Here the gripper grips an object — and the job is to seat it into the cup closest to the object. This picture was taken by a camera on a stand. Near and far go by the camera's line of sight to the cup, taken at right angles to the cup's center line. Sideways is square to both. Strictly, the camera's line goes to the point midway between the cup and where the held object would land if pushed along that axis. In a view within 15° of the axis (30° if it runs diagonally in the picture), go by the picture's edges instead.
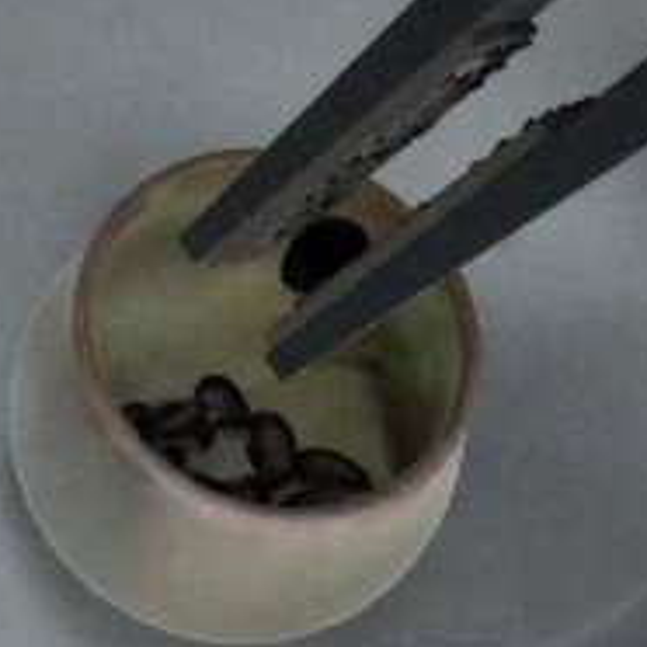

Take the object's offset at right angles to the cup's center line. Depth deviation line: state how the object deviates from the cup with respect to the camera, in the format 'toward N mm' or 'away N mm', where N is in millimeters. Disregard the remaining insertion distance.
toward 2 mm
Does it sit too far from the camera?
No.
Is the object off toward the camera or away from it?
toward
